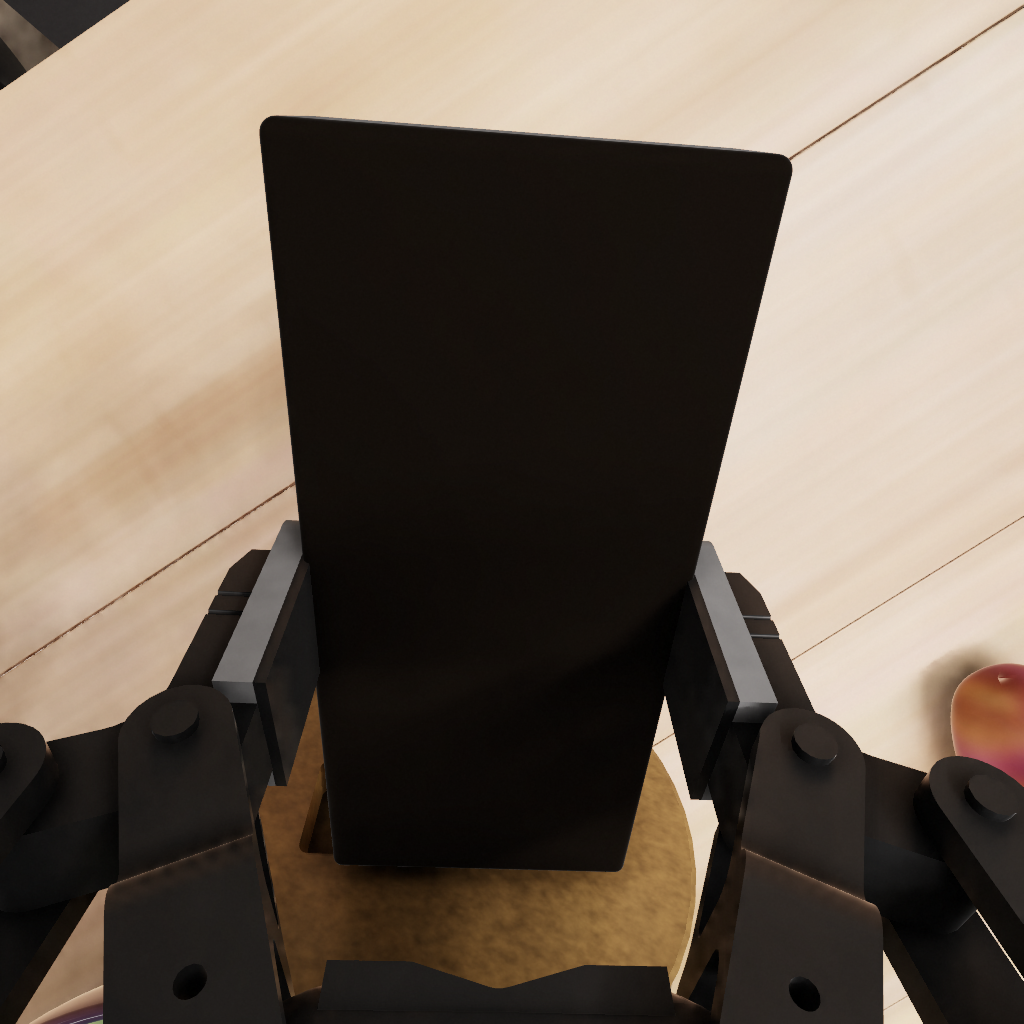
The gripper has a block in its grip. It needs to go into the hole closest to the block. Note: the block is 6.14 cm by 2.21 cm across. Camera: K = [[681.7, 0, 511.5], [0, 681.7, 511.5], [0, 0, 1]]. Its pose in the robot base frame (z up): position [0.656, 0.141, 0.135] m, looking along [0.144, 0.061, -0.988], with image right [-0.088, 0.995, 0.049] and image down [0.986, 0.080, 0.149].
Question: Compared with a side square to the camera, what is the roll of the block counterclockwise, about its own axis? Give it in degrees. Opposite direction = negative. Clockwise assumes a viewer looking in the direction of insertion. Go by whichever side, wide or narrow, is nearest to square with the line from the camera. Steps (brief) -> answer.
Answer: Across its leading end, its midline runs from [343, 821] to [615, 829]
Square to the camera, that would run from [344, 817] to [616, 834]
So it's rolled about 2° counterclockwise
Answer: 2
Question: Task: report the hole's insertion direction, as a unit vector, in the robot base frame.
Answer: [0.93, 0.00, -0.38]
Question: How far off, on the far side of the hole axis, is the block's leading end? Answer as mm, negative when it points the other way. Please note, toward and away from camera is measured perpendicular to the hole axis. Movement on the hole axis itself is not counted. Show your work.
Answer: Leading end at [480, 825], hole at [446, 810]
Gap along the axis ≈ 4.8 mm
Pushed straight in, it lands at [479, 838]
Its miss has a component of 25.0 px closer to the camera
Scale that way ≈ 3.91 px/mm
Offset = 25.0 / 3.91 = 6.4 mm
Answer: -6.4
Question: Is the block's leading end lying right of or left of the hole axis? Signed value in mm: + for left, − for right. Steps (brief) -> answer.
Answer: Leading end at [480, 825], hole at [446, 810]
Gap along the axis ≈ 4.8 mm
Pushed straight in, it lands at [479, 838]
Its miss has a component of 35.0 px right
Scale that way ≈ 4.31 px/mm
Offset = 35.0 / 4.31 = 8.1 mm
Answer: -8.1
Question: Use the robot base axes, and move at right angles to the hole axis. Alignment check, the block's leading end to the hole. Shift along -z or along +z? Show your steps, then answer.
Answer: Move right ≈ -8.1 mm, along [0.02, 1.00, 0.04]
Move farther from the camera ≈ 6.4 mm, along [-0.38, 0.04, -0.92]
z: -8.1 × 0.04 + 6.4 × -0.92 = -6.2 mm
Answer: -z
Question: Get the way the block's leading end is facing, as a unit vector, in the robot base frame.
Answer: [0.93, 0.03, -0.37]
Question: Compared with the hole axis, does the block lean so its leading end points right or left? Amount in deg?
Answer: right, 2 degrees
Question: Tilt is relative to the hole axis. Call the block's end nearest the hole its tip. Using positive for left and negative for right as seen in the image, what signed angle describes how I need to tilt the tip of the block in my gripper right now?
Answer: 2°
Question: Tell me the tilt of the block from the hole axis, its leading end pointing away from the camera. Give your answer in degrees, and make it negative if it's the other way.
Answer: -1
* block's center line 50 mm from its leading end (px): [492, 656]
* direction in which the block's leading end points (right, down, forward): [-0.07, 0.86, 0.50]
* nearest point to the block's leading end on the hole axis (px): [447, 797]
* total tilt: 2 degrees
